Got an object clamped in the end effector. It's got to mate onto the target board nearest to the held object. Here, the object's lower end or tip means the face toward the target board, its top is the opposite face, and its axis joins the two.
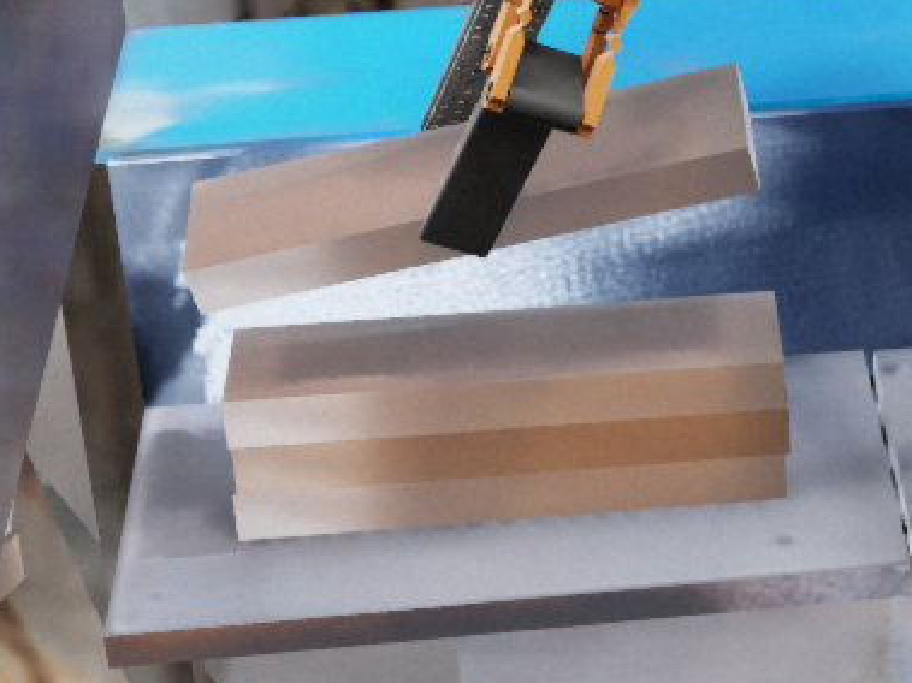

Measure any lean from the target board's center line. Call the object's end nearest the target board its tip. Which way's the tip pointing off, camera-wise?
Away from the camera.
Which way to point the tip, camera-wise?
Toward the camera.
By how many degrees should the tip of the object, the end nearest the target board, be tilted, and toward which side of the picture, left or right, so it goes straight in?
10.7° to the left
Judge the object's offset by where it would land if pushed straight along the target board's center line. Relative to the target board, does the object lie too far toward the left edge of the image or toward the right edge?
It lies too far toward the left edge.
